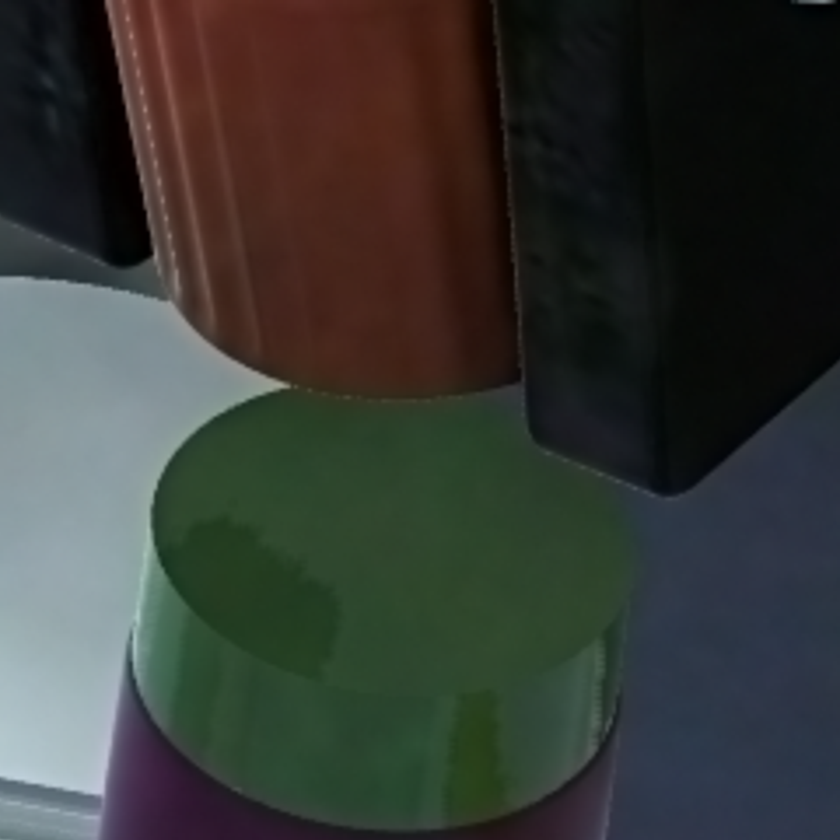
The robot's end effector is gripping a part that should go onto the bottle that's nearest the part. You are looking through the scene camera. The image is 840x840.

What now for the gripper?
Swing the part's back end 13.4° to the right and 3.4° further from the camera, pivoting on its leading end. Shift the part 0.21 cm further from the camera. Then guide it straight on.
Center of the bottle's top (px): [393, 534]
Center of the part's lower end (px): [442, 208]
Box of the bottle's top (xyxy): [152, 375, 635, 696]
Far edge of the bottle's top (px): [416, 378]
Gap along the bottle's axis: 1.95 cm
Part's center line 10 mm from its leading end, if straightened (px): [469, 17]
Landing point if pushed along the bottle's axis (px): [391, 566]
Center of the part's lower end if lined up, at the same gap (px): [444, 176]
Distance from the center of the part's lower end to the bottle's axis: 0.21 cm
